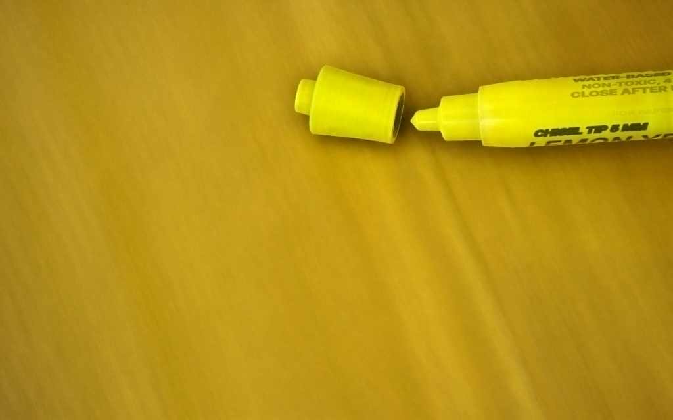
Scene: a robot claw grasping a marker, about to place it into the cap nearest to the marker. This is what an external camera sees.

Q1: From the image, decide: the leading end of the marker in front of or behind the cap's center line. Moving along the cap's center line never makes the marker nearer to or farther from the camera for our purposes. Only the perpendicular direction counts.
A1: In front
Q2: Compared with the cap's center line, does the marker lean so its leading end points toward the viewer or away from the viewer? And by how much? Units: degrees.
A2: 0.9° away
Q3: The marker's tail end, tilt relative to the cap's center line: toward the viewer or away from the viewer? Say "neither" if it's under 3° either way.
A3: neither
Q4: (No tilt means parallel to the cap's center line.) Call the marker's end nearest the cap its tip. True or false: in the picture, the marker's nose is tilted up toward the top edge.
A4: False
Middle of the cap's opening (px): (398, 115)
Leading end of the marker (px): (410, 121)
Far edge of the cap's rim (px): (401, 115)
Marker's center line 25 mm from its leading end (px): (503, 114)
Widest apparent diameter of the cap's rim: 48 px
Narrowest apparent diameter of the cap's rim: 6 px
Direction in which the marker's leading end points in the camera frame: [-0.99, 0.06, 0.16]
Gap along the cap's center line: 3.9 mm
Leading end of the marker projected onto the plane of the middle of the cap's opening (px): (395, 118)
